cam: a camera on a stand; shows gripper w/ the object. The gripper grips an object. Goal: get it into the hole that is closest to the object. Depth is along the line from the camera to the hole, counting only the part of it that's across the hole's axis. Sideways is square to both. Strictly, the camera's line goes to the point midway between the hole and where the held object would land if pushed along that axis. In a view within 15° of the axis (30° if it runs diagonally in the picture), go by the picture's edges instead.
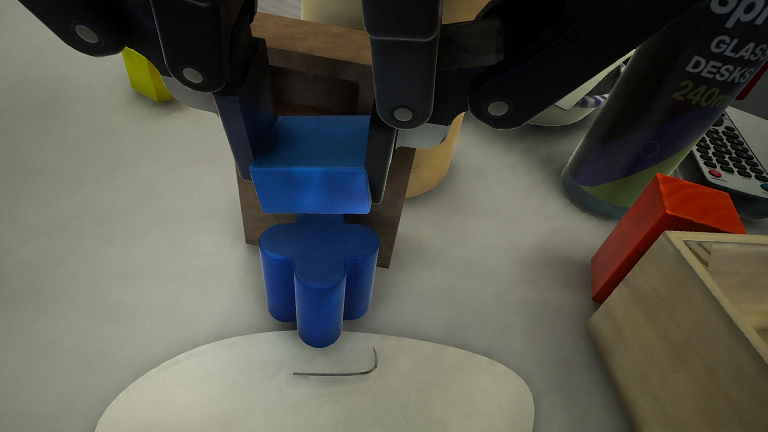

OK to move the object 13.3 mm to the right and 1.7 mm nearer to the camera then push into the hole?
Not yet. That move goes the wrong way. Roll the object 11° clockwise, as seen from its rear end. Shift the object 13.3 mm to the left and 1.7 mm nearer to the camera. Then slide it straight in.

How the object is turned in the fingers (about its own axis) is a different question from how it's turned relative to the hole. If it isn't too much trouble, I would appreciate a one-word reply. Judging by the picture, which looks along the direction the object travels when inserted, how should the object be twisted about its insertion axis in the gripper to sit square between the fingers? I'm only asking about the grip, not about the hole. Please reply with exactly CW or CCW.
CW

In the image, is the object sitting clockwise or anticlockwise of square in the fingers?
anticlockwise

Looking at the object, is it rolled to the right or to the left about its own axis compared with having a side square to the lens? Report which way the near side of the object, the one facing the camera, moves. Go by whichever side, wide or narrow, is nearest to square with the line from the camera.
Left

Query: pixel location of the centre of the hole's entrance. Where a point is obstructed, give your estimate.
(303, 100)

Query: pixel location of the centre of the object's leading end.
(331, 136)

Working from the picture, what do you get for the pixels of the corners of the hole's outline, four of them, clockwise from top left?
(247, 60), (359, 81), (354, 136), (252, 117)

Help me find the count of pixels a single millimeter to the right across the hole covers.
3.1

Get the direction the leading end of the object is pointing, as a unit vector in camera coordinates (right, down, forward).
[0.09, -0.67, 0.73]

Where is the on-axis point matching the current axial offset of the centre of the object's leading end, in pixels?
(296, 114)

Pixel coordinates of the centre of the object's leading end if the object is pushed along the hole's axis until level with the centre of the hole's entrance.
(336, 122)

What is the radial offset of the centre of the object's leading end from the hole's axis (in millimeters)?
13.4

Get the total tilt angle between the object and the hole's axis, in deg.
1
